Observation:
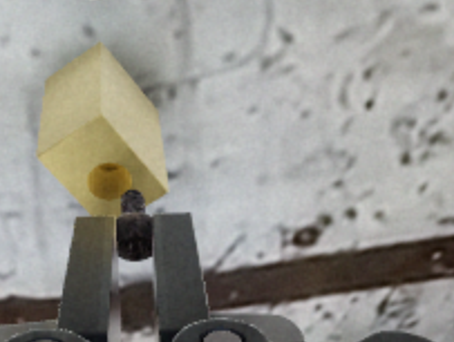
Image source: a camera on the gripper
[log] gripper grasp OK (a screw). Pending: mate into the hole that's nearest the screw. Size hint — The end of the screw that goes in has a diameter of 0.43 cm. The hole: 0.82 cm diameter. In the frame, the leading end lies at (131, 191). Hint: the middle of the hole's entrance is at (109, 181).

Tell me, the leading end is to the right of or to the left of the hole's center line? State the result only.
Right

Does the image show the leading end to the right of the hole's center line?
Yes

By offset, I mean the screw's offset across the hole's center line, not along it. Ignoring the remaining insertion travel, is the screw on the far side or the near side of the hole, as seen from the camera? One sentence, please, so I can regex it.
It is on the far side.
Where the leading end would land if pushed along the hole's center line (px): (131, 187)

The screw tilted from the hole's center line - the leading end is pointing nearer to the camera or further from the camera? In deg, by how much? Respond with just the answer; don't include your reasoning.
3.2° further
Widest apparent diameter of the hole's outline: 45 px
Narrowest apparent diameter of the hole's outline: 37 px
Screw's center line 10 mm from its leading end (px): (133, 221)
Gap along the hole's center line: 1.4 mm
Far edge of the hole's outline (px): (110, 200)
